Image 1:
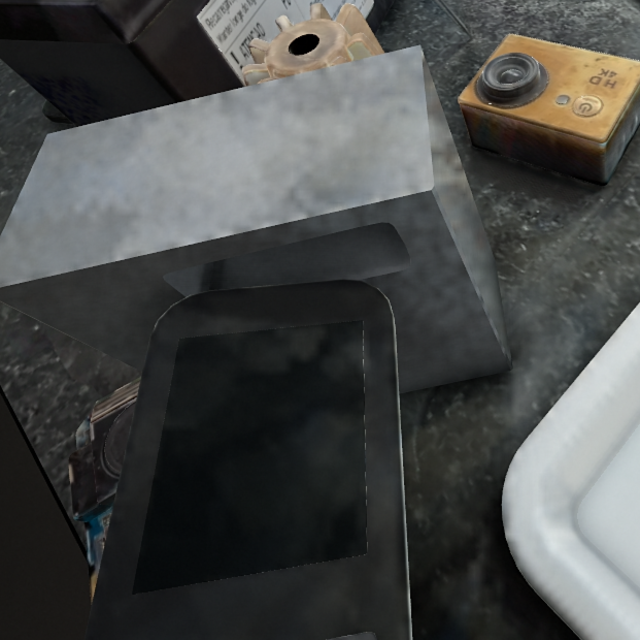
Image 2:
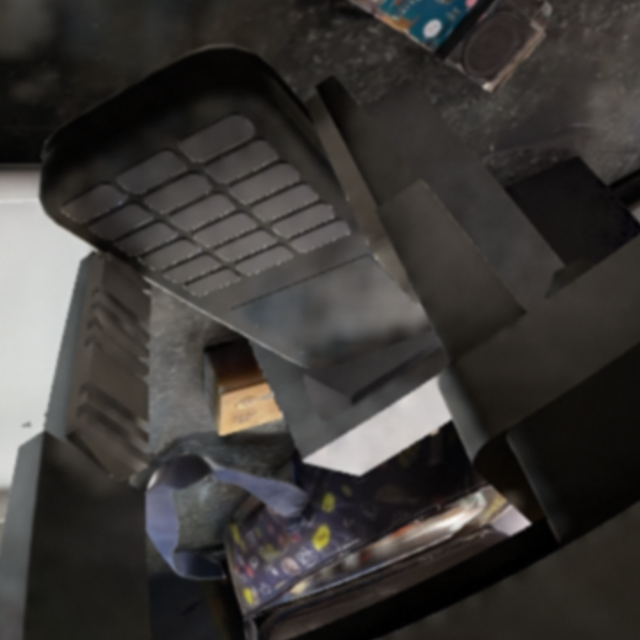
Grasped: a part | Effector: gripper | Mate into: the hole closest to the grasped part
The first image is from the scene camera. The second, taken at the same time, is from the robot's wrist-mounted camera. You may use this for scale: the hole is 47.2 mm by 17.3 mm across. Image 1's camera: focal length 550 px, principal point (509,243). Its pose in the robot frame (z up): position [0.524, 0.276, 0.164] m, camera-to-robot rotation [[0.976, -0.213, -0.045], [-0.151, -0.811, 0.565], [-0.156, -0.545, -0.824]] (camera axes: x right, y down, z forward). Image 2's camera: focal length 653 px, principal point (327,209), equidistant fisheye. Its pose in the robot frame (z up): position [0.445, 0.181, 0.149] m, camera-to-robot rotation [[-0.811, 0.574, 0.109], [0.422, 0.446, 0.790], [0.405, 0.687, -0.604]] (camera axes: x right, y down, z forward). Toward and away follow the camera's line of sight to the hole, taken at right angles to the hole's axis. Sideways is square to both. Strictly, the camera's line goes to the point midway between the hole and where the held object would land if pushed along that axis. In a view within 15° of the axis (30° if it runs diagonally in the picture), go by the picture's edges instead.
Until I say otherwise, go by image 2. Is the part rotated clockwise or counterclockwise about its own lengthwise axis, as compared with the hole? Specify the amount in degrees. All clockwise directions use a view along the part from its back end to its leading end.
clockwise, 16 degrees
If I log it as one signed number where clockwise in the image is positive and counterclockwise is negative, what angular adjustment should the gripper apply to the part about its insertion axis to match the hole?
-16°
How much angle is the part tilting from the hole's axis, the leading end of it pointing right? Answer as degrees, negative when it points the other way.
+1
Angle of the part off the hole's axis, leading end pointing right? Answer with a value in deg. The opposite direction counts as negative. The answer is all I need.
+1
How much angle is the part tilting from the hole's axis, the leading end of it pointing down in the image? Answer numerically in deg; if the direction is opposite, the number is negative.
0
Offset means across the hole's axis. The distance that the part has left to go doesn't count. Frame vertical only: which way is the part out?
Toward the top
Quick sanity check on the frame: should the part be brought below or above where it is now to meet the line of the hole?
Below
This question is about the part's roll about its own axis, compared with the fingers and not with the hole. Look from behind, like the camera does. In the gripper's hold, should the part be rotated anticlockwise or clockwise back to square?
It should be rotated anticlockwise by 14 degrees.
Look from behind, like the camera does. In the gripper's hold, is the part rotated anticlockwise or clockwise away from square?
It's rotated clockwise by 14 degrees.
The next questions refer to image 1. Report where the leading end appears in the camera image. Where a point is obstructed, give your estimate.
(285,298)
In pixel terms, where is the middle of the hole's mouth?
(291,269)
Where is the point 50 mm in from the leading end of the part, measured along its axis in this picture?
(265,575)
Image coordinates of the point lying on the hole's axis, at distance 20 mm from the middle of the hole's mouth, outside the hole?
(283,362)
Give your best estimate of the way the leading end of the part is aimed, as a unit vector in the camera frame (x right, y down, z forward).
[-0.17, -0.81, 0.56]
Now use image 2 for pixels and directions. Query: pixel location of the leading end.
(380,326)
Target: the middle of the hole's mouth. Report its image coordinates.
(380,354)
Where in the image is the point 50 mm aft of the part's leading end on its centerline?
(291,257)
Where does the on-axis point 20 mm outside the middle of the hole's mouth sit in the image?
(351,333)
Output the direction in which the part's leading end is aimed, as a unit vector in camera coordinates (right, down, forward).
[0.43, 0.44, 0.79]
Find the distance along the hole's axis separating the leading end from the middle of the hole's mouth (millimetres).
2.7 mm
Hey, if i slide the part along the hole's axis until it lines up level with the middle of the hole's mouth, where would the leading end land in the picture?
(383,329)
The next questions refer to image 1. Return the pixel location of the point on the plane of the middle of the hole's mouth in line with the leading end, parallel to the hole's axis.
(286,287)
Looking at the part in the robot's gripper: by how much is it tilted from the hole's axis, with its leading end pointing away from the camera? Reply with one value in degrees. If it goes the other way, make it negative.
0
